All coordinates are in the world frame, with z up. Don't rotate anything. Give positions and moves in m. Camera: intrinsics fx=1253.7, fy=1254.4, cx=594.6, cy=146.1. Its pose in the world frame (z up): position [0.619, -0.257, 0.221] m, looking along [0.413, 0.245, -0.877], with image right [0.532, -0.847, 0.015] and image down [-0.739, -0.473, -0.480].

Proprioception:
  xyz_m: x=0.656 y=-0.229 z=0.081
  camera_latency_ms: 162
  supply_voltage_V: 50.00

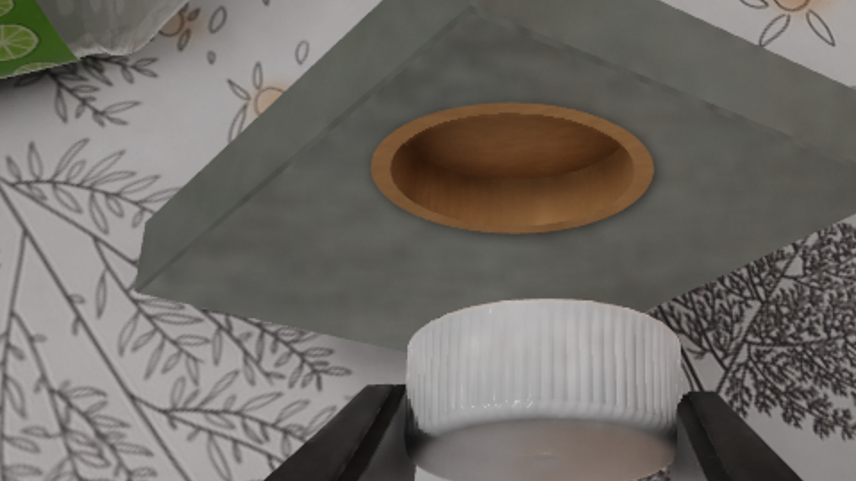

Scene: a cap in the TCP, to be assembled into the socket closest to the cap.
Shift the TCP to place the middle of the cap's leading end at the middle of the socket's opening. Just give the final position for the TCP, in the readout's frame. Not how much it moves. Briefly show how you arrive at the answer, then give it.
Now at x=0.656 y=-0.229 z=0.081
Move by x=0.021 y=0.019 z=-0.008
x: 0.656 + 0.021 = 0.677
y: -0.229 + 0.019 = -0.210
z: 0.081 - 0.008 = 0.073
So: x=0.677 y=-0.210 z=0.073
